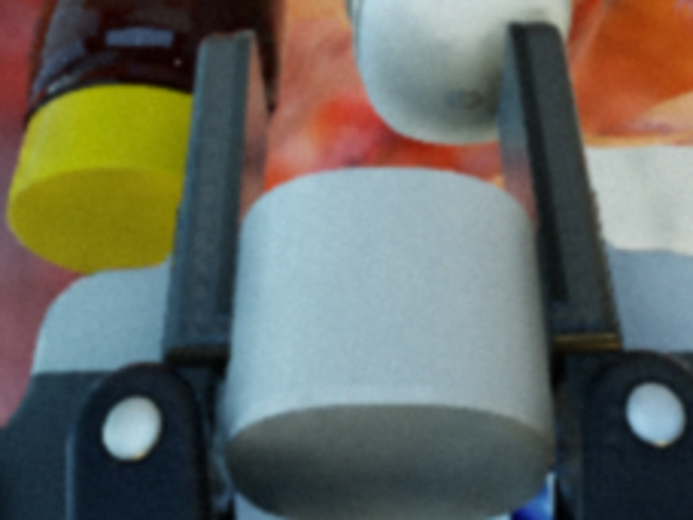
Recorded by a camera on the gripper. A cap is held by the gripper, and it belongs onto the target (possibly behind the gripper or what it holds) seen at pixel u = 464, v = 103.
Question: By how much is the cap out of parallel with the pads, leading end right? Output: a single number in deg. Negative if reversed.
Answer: 2
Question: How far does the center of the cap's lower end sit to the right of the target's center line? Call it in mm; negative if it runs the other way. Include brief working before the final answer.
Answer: Leading end at (386, 265), target at (464, 103)
Gap along the axis ≈ 22.1 mm
Pushed straight on, it lands at (386, 93)
Its miss has a component of 76.8 px left
Scale that way ≈ 7.97 px/mm
Offset = 76.8 / 7.97 = 9.6 mm
Answer: -9.6
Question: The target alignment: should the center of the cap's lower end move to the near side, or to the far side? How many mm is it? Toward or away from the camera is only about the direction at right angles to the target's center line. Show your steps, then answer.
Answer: Leading end at (386, 265), target at (464, 103)
Gap along the axis ≈ 22.1 mm
Pushed straight on, it lands at (386, 93)
Its miss has a component of 11.7 px to the near side
Scale that way ≈ 4.45 px/mm
Offset = 11.7 / 4.45 = 2.6 mm
Answer: far side, 2.6 mm
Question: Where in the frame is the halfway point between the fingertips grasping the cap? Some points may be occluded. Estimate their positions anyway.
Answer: (380, 67)
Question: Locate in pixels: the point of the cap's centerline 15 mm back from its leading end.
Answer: (387, 413)
